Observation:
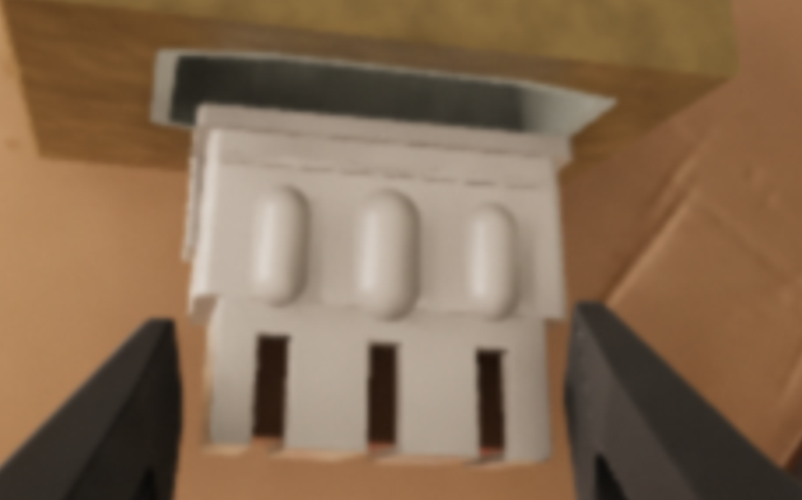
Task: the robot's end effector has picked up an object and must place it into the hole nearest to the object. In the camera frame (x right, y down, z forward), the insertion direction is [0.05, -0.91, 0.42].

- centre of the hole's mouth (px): (370, 112)
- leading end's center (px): (371, 148)
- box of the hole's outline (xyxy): [167, 47, 605, 161]
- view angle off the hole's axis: 71°
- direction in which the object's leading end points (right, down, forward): [0.04, -0.89, 0.45]
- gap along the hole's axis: 0.6 mm
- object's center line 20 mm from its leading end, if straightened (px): (367, 318)
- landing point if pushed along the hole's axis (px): (372, 143)
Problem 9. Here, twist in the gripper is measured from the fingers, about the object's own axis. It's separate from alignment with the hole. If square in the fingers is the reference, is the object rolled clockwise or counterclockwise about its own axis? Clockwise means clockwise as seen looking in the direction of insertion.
clockwise
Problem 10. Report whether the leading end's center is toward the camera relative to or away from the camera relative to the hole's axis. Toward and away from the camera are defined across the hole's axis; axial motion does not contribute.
away
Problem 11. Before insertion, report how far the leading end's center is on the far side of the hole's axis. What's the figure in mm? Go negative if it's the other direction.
11.7
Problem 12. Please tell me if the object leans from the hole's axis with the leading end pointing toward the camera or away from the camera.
away
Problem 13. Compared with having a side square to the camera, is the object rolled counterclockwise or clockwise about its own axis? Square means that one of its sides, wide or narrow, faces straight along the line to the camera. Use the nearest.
clockwise
